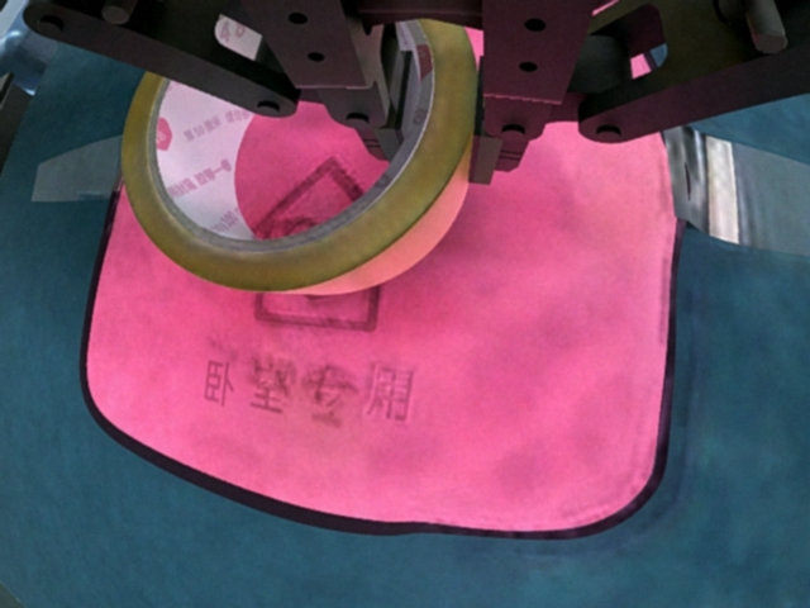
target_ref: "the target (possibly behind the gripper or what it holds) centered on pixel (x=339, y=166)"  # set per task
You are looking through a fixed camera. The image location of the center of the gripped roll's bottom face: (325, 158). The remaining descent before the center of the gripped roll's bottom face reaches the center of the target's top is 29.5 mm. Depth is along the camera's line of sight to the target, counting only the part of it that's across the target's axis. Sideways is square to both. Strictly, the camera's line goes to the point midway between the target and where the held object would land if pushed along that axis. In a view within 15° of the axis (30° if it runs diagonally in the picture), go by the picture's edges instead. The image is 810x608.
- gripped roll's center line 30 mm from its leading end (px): (294, 125)
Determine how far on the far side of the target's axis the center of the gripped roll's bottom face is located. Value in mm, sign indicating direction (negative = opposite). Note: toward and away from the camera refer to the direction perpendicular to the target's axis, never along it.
-13.5
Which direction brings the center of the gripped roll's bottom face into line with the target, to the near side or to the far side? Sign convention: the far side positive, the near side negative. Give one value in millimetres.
13.5
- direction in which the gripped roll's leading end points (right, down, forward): [0.12, 0.01, 0.99]
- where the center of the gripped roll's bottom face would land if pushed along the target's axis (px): (350, 190)
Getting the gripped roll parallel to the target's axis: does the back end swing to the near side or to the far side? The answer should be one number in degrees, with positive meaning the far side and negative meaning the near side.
9
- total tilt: 9 deg
